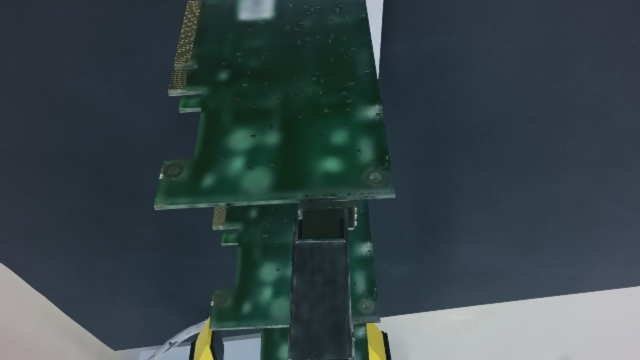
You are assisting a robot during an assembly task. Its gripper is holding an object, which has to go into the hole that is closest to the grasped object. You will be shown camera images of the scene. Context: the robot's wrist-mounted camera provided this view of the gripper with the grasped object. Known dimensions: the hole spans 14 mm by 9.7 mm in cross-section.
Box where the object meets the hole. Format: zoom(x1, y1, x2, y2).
zoom(180, 80, 460, 360)
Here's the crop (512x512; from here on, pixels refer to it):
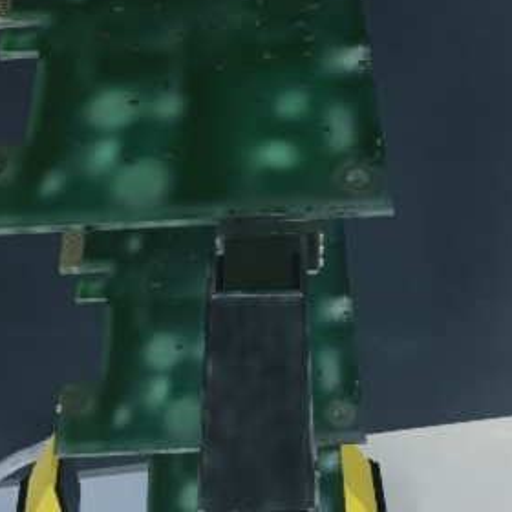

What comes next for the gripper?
Tilt the object's tail end 2° right, pivoting on its leading end. Shift the object 1.7 mm right and 4.5 mm farther from the camera. Then guide it straight in.

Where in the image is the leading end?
[258, 249]

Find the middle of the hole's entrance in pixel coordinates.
[270, 253]

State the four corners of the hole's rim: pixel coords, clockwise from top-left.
[220, 236], [319, 231], [318, 270], [224, 275]

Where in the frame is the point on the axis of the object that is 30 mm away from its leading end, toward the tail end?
[257, 448]

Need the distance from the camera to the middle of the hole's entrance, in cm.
14.6 cm

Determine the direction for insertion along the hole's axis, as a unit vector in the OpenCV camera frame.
[-0.03, -0.77, 0.64]

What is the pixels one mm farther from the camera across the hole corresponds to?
4.0

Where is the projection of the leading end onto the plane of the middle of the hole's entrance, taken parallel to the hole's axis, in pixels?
[257, 235]

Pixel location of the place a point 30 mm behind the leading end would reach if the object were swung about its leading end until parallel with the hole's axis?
[266, 449]
